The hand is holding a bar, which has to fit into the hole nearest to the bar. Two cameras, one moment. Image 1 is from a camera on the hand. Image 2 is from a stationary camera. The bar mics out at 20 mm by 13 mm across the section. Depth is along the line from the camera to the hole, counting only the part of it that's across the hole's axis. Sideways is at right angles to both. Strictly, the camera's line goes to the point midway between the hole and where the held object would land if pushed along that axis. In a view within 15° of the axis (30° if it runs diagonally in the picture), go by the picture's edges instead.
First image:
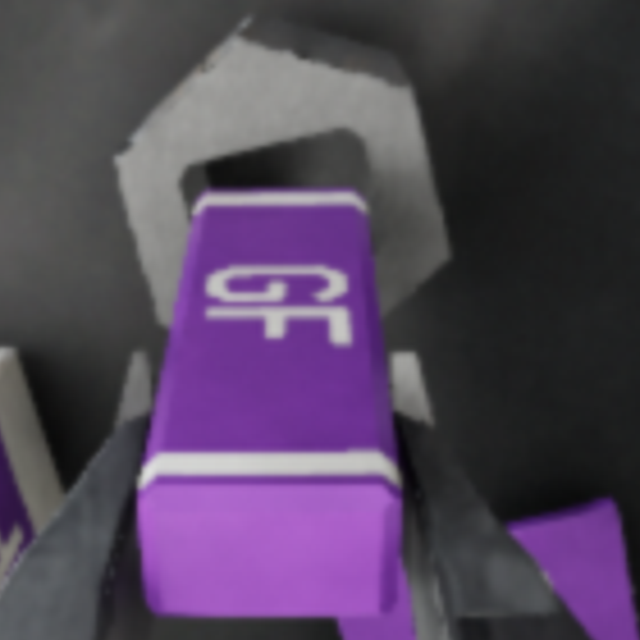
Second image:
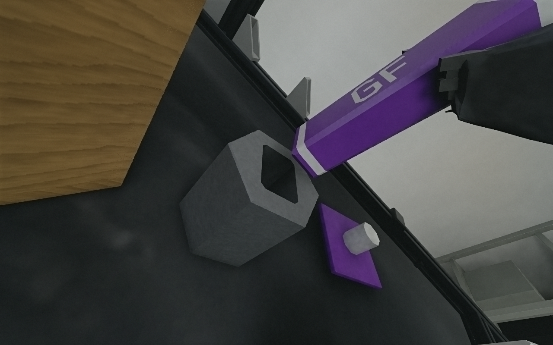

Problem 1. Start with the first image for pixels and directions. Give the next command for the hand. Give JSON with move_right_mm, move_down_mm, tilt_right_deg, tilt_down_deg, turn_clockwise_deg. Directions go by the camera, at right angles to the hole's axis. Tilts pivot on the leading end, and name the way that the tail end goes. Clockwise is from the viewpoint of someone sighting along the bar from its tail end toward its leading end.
{"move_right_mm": -0.1, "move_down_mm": -0.3, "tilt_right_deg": -1, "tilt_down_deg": -9, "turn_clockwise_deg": -13}

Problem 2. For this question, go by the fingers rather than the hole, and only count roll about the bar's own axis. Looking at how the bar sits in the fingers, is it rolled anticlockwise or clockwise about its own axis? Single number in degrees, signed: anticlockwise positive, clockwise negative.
-1
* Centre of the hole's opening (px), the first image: (283, 210)
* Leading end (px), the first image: (281, 235)
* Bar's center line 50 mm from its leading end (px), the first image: (273, 465)
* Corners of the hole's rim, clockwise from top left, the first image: (174, 167), (359, 122), (390, 251), (209, 294)
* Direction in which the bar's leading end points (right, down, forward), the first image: [0.02, -0.36, 0.93]
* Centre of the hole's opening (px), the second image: (279, 172)
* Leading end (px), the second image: (302, 153)
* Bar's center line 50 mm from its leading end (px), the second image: (464, 52)
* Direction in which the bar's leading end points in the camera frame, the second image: [-0.75, 0.46, 0.47]
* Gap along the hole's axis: 12.5 mm
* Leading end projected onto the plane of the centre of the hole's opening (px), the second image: (280, 172)
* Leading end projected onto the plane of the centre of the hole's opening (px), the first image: (283, 212)
